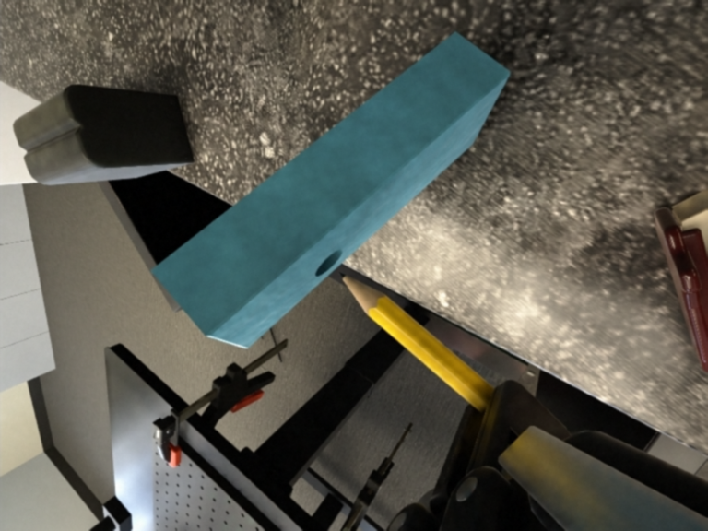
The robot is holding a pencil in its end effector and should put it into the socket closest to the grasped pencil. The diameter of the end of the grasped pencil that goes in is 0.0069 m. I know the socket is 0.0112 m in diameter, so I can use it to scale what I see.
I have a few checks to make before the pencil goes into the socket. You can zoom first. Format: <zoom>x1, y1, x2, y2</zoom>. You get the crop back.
<zoom>270, 210, 420, 360</zoom>
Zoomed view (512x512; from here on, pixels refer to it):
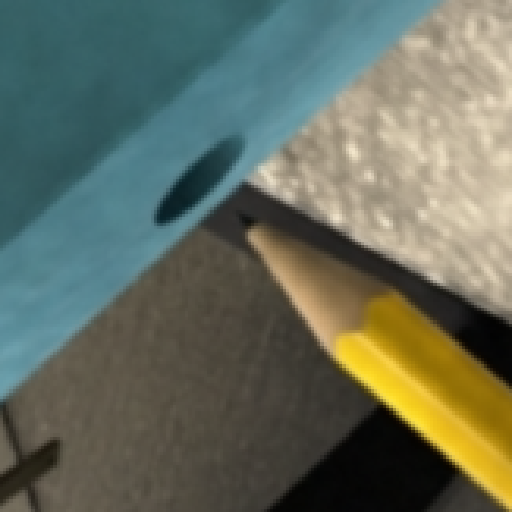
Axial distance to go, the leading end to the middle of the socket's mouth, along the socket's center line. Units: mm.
4.7 mm
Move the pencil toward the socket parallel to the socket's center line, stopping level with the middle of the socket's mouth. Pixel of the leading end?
(195, 173)
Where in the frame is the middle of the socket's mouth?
(201, 179)
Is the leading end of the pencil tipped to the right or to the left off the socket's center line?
left
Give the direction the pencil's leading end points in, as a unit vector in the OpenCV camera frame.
[-0.76, -0.65, 0.08]
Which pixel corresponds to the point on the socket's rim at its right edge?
(246, 135)
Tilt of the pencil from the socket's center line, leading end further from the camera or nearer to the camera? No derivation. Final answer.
nearer
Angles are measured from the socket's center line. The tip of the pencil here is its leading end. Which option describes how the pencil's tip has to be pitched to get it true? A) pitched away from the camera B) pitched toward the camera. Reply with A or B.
A
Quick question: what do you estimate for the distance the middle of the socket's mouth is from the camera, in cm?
10.7 cm
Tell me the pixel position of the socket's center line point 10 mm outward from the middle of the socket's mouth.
(280, 259)
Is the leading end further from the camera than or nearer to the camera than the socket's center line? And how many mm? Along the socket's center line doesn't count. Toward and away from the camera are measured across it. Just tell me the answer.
2.8 mm nearer
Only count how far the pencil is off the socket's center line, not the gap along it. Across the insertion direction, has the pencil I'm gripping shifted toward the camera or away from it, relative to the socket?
It has shifted toward the camera.
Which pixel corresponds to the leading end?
(233, 211)
